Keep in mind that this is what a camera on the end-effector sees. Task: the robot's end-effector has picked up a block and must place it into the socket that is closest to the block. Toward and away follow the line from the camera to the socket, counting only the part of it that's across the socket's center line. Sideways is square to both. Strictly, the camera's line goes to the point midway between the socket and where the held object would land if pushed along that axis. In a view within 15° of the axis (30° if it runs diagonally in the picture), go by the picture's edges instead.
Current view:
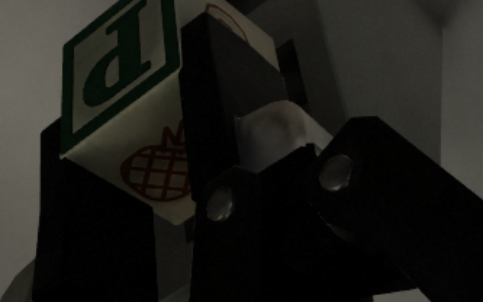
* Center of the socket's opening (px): (241, 137)
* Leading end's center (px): (228, 131)
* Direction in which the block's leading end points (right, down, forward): [0.62, 0.48, 0.62]
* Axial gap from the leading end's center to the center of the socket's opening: 6.1 mm
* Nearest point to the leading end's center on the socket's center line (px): (221, 124)
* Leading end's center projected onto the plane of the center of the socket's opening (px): (248, 145)
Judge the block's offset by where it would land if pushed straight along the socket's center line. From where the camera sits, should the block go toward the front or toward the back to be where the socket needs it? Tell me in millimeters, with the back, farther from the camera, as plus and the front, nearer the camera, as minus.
+3.3 mm
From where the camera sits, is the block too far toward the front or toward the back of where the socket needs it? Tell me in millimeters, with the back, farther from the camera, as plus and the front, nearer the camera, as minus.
-3.3 mm
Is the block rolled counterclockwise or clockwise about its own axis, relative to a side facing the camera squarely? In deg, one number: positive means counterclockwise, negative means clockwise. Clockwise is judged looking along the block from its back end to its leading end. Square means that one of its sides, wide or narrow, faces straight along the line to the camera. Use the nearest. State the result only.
-33
